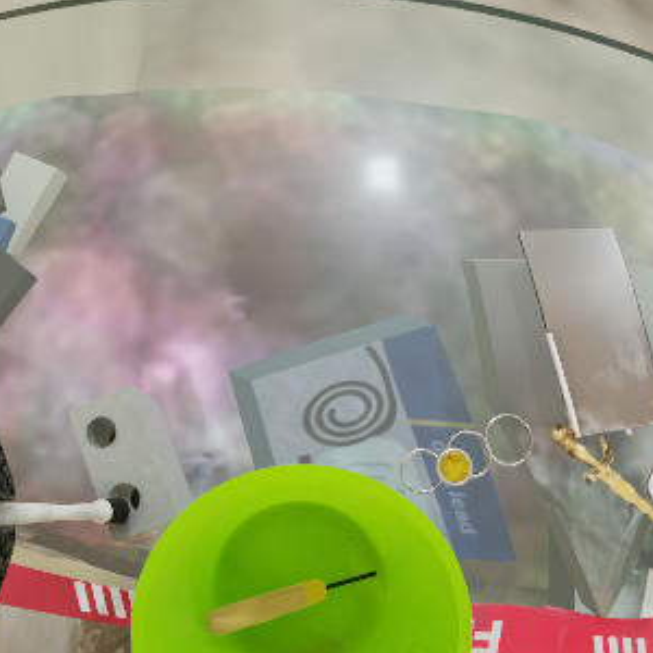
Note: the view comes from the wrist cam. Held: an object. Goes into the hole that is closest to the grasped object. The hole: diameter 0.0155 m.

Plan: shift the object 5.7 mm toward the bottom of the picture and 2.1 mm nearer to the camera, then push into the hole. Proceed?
Not yet. That move goes the wrong way. Tilt the object's tail end 15° nearer to the camera, pivoting on its leading end. Shift the object 5.7 mm toward the top of the picture and 2.1 mm nearer to the camera. Then push it straight in.
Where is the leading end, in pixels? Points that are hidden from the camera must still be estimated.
(118, 511)
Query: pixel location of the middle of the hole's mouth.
(124, 498)
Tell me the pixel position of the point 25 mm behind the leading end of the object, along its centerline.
(86, 511)
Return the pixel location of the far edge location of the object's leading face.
(105, 511)
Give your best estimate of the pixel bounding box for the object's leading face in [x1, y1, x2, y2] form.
[105, 495, 130, 526]
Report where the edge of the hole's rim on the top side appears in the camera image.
(124, 482)
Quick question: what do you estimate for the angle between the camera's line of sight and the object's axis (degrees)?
33
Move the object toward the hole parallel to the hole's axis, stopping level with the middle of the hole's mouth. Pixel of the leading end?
(120, 511)
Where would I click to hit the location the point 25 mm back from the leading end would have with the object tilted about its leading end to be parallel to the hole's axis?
(99, 512)
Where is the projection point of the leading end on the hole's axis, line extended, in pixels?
(122, 498)
